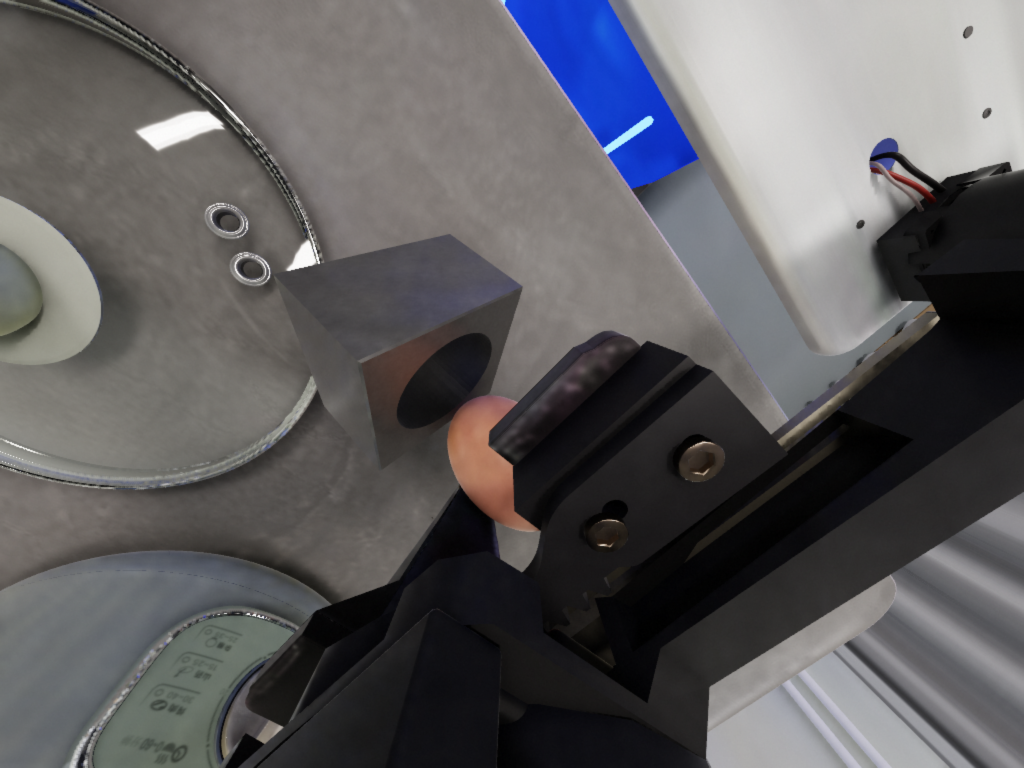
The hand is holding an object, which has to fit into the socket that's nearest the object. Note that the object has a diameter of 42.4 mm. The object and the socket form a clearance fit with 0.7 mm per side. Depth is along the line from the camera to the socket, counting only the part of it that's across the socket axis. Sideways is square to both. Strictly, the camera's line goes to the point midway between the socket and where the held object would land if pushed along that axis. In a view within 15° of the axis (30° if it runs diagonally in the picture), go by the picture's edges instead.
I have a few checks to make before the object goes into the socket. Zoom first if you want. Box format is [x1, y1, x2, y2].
[350, 220, 580, 450]
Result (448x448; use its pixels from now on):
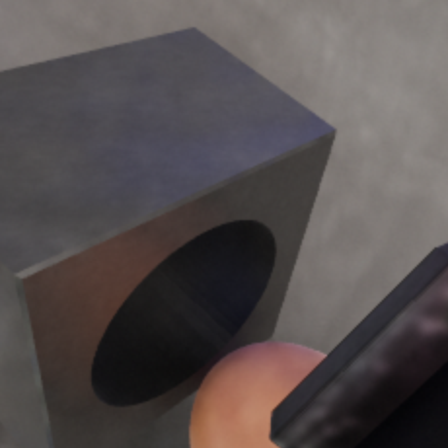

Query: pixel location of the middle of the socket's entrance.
(193,317)

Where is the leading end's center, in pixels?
(226,363)

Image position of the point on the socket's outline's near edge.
(148,273)

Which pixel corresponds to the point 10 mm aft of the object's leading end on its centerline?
(251,395)

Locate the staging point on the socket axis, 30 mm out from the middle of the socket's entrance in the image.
(309,425)

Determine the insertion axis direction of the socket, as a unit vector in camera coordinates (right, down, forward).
[-0.73, -0.62, 0.28]

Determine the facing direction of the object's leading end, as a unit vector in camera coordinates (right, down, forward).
[-0.62, -0.69, 0.37]

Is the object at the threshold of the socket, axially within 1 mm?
Yes

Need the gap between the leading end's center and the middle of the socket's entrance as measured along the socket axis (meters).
0.001

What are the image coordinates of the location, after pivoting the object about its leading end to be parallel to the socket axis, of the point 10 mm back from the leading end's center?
(256,391)

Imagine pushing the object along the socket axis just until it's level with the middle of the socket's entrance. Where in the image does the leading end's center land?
(223,360)

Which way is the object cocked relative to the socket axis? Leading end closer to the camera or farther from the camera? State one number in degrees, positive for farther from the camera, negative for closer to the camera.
4

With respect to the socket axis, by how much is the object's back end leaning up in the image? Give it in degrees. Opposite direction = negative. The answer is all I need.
-8

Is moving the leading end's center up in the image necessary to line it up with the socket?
Yes

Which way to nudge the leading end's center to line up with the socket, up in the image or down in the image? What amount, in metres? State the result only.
0.002 m up

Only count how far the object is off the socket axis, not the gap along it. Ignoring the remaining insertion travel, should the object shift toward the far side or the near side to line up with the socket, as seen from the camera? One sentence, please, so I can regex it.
It should shift toward the near side.

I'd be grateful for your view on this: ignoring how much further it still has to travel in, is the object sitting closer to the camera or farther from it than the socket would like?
farther

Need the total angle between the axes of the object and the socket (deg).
9
